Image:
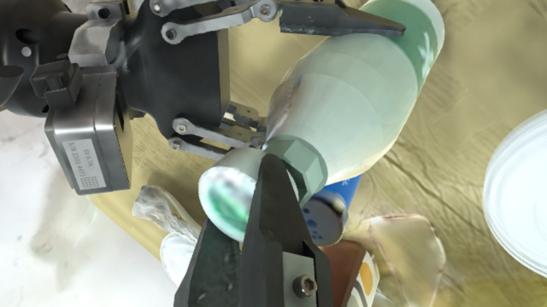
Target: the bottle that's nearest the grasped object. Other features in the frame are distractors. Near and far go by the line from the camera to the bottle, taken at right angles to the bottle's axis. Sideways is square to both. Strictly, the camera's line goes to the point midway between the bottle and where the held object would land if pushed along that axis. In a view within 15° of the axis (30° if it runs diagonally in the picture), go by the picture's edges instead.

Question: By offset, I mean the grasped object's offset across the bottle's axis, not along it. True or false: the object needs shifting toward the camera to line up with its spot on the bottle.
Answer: False
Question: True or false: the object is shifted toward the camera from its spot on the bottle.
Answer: True
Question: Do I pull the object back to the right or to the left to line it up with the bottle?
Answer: right
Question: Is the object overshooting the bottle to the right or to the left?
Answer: left
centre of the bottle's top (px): (279, 183)
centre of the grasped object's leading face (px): (258, 184)
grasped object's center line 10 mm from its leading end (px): (243, 201)
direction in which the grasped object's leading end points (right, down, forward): [0.48, -0.48, 0.73]
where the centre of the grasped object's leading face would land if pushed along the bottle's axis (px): (271, 169)
